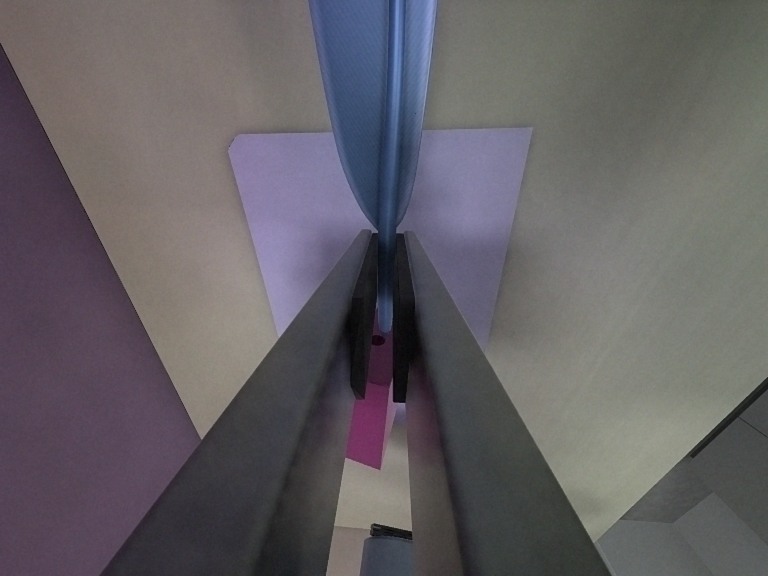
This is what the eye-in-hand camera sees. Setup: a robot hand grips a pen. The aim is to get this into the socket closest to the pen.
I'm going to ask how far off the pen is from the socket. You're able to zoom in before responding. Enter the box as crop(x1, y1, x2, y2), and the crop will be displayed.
crop(340, 290, 440, 390)
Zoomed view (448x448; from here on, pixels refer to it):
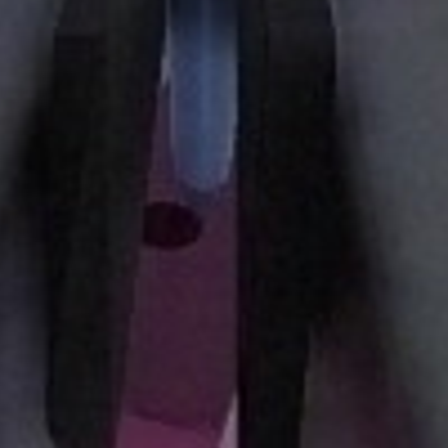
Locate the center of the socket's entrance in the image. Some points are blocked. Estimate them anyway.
(165, 225)
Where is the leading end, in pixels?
(200, 224)
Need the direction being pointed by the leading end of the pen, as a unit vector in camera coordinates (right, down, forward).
[0.00, 0.79, 0.61]
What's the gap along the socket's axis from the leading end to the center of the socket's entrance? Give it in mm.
3 mm
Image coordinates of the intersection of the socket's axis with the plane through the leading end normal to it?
(166, 207)
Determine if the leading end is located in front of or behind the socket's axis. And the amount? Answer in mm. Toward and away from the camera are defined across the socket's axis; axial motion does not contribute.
3 mm in front
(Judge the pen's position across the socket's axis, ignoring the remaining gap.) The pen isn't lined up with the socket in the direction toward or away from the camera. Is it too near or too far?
Too near
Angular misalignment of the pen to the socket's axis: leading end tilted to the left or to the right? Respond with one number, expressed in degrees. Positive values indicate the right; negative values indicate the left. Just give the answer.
4
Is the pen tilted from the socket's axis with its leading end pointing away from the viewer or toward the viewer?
away
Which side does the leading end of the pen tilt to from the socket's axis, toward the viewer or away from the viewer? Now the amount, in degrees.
12° away
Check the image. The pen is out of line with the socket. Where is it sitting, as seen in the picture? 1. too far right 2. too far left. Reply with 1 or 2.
1
